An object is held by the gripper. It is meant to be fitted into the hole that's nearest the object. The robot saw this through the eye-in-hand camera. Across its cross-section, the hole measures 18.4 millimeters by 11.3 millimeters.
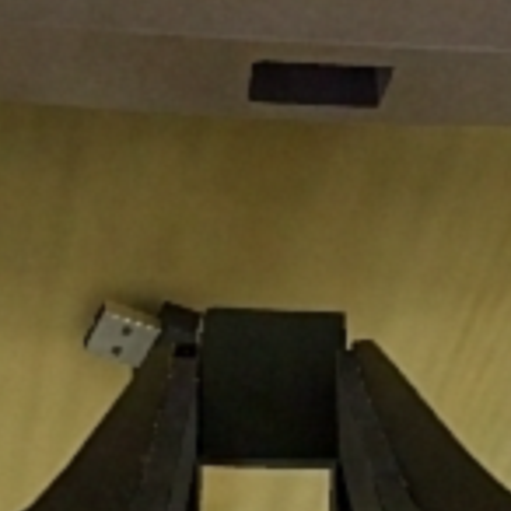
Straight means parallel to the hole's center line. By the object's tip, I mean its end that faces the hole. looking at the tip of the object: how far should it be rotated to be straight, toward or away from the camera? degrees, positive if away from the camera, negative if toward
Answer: -5°
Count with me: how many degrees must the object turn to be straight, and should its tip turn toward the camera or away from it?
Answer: 5 degrees, toward the camera.
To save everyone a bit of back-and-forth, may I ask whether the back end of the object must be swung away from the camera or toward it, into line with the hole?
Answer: Away
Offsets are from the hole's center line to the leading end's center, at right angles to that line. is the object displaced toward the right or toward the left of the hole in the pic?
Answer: toward the left
